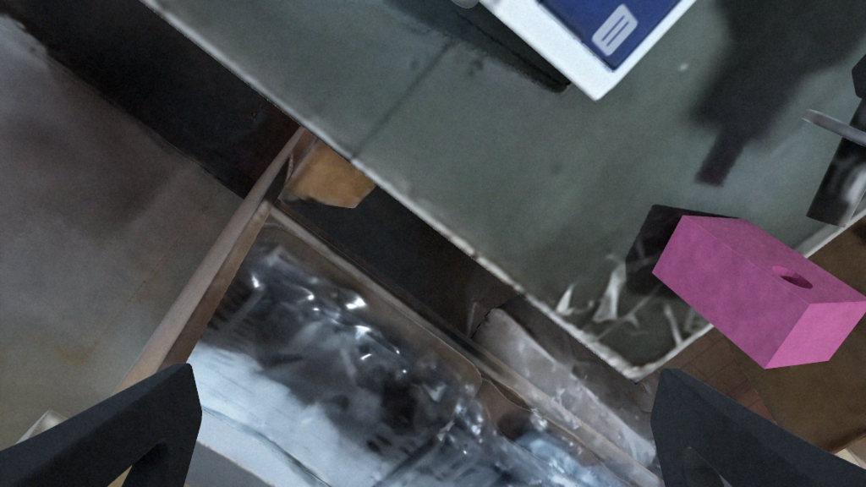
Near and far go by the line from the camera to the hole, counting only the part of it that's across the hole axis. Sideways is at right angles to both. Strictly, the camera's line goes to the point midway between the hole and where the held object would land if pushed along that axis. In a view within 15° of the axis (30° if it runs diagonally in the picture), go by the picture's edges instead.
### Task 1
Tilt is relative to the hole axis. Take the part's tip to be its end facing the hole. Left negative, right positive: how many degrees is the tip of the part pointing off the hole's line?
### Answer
7.2°
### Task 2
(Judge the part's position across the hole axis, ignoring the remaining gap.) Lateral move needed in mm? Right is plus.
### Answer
1.6 mm
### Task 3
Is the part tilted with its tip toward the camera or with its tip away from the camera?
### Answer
It's tilted 6.7° with its tip toward the camera.
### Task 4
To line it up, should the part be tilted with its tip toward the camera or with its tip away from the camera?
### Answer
Tilt it 6.7° with its tip away from the camera.
